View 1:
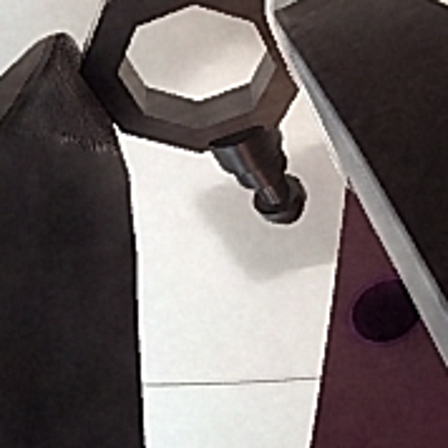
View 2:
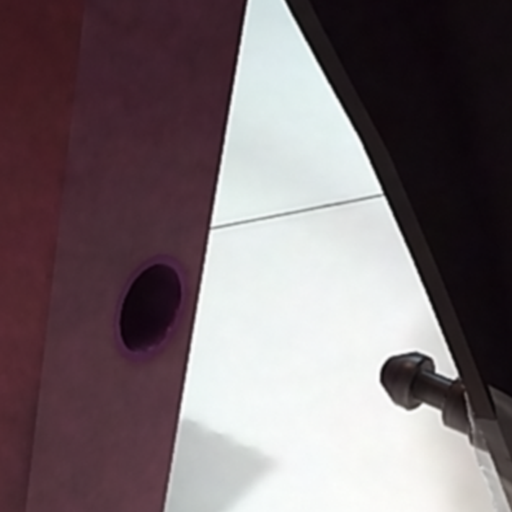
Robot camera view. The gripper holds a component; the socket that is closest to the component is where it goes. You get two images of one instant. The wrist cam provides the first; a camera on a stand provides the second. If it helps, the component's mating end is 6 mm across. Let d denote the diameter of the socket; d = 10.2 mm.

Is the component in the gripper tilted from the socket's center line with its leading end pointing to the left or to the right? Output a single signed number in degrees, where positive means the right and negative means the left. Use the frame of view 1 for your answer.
-1
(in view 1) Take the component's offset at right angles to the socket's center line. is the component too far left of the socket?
yes
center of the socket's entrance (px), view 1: [387, 310]
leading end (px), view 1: [290, 215]
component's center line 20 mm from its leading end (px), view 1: [221, 98]
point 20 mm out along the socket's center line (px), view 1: [341, 231]
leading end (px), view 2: [385, 369]
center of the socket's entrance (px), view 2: [151, 308]
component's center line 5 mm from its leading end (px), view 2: [426, 386]
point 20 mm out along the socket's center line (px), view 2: [302, 372]
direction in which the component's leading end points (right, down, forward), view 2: [-0.86, -0.39, 0.33]
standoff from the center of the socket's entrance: 27.5 mm
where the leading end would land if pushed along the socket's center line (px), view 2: [174, 284]
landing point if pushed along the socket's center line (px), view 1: [361, 327]
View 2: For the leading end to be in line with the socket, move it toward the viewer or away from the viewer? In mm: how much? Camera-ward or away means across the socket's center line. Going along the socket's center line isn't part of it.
2.5 mm toward
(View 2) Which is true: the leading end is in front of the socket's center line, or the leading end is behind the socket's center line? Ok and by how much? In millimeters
2.5 mm behind
